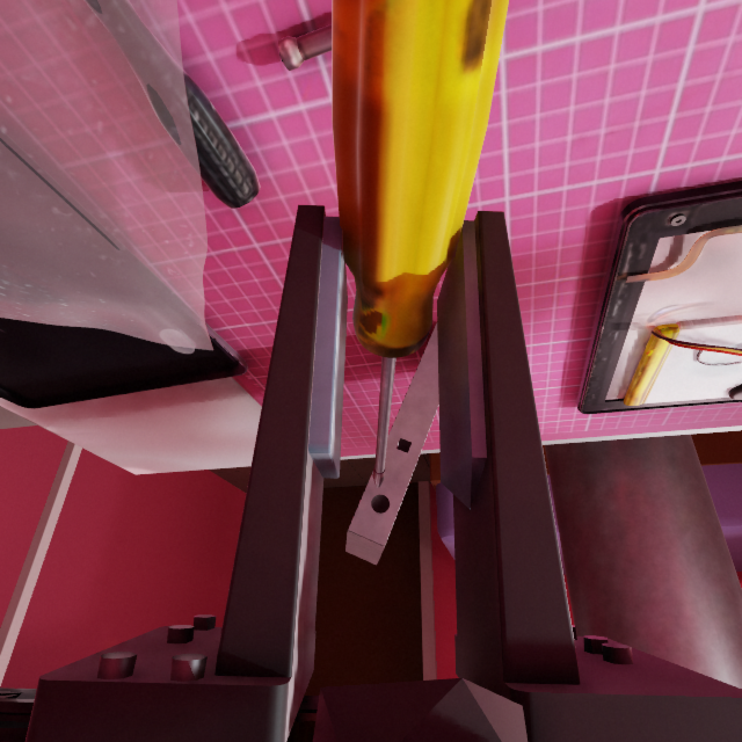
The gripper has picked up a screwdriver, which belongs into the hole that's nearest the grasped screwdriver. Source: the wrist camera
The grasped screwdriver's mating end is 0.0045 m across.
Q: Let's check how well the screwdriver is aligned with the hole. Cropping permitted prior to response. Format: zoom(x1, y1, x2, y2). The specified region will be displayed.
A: zoom(320, 410, 440, 530)
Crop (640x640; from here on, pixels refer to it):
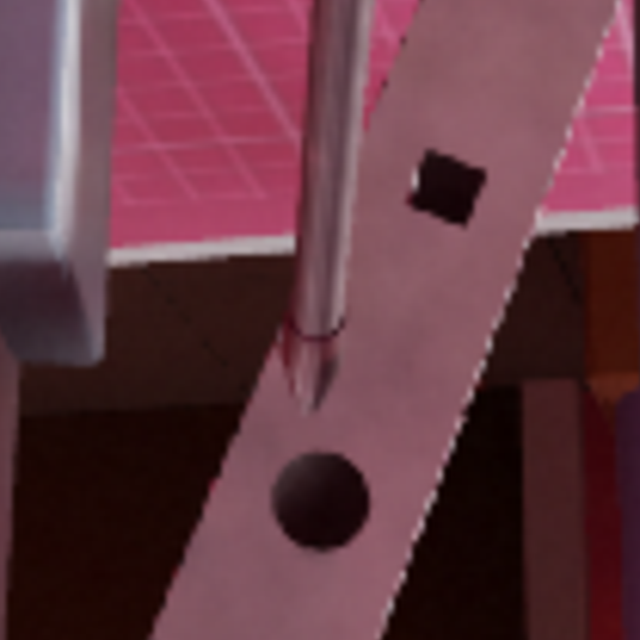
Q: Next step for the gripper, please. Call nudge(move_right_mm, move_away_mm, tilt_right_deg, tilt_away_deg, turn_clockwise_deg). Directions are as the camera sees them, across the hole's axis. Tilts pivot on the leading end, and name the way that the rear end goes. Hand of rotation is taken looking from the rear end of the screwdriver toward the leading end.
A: nudge(2.7, -2.0, 3, -1, 0)
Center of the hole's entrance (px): [321, 500]
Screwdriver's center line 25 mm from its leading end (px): [318, 262]
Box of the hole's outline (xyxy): [271, 451, 370, 550]
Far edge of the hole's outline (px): [333, 452]
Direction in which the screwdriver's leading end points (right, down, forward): [-0.01, 0.54, 0.84]
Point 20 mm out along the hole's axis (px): [344, 419]
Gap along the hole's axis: 16 mm
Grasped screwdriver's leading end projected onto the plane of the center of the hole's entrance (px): [293, 465]
